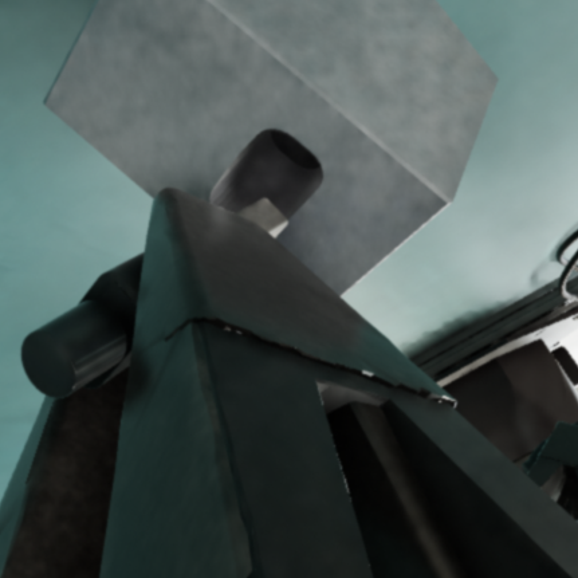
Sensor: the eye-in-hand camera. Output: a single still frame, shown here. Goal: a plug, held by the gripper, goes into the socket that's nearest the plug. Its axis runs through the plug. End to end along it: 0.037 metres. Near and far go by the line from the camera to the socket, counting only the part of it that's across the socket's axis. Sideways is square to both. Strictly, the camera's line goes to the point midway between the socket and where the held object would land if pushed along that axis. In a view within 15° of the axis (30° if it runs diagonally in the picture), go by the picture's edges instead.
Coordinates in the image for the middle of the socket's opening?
(263, 188)
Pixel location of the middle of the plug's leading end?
(250, 239)
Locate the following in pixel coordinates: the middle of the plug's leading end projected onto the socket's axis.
(254, 199)
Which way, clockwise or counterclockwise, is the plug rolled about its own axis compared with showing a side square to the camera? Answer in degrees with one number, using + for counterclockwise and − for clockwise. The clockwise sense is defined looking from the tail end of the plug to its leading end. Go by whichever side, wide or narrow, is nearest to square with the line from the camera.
14
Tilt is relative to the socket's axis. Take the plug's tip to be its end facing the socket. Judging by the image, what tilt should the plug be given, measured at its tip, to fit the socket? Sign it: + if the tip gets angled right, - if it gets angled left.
-12°
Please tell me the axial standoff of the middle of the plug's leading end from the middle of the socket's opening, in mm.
3
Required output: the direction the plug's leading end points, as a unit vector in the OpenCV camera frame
[0.52, -0.24, 0.82]
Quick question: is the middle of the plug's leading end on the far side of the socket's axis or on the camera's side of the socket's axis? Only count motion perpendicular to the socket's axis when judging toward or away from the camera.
Far side
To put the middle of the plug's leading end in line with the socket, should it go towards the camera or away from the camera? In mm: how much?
5 mm towards
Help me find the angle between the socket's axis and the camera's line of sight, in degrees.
37
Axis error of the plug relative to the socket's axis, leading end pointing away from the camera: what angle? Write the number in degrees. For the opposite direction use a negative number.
7
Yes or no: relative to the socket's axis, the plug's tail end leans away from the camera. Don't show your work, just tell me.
No
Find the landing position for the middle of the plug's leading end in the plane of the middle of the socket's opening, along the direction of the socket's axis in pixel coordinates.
(258, 227)
